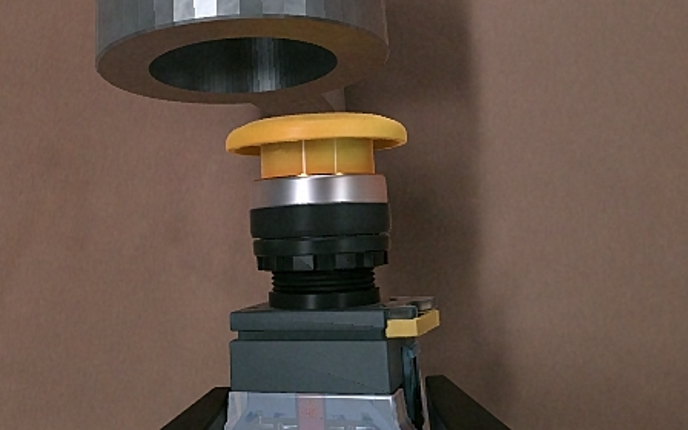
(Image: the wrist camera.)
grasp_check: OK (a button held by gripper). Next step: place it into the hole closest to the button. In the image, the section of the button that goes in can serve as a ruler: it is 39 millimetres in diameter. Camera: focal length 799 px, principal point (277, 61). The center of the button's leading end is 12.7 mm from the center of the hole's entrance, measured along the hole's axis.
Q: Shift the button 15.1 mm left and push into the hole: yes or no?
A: No. Tilt the button's tail end 5.2° towards the camera, pivoting on its leading end. Then make that move, and guide it straight in.

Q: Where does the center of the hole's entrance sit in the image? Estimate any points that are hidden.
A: (243, 68)

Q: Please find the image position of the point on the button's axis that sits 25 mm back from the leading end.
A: (321, 236)

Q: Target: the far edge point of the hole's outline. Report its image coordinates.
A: (248, 92)

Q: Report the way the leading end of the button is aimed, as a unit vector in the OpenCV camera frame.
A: [-0.05, -0.98, 0.21]

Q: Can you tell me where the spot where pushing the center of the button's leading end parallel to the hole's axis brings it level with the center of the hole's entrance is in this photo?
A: (311, 63)
